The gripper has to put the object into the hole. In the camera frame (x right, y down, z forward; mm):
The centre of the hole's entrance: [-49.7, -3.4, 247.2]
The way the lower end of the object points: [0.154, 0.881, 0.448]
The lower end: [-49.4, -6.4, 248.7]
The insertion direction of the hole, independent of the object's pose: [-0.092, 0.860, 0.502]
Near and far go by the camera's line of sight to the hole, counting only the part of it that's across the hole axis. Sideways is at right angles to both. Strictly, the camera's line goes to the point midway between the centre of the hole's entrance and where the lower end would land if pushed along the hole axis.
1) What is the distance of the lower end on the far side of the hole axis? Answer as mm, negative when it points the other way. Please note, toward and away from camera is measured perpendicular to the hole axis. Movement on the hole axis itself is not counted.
3

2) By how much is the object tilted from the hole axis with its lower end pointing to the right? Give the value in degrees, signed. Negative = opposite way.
13.3

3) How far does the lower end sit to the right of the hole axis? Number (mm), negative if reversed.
1

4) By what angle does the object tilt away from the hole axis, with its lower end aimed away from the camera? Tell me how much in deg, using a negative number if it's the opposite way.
-5.8
